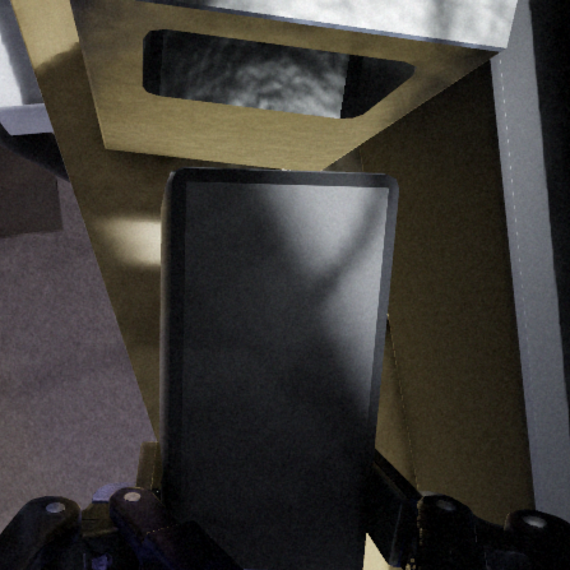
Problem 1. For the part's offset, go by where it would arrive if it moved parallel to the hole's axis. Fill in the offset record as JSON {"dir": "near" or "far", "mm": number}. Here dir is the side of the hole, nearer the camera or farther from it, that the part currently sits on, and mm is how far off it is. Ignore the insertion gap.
{"dir": "far", "mm": 2.6}
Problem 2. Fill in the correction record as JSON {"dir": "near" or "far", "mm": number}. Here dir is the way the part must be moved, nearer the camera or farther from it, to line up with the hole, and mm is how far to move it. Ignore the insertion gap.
{"dir": "near", "mm": 2.6}
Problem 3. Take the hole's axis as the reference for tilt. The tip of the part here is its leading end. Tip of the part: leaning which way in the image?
Left
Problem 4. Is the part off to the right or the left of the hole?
It's off to the right.
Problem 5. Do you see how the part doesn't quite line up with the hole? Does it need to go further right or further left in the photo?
It needs to go further left.
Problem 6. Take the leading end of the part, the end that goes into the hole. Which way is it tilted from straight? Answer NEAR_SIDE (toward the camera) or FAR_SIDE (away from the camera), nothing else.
FAR_SIDE
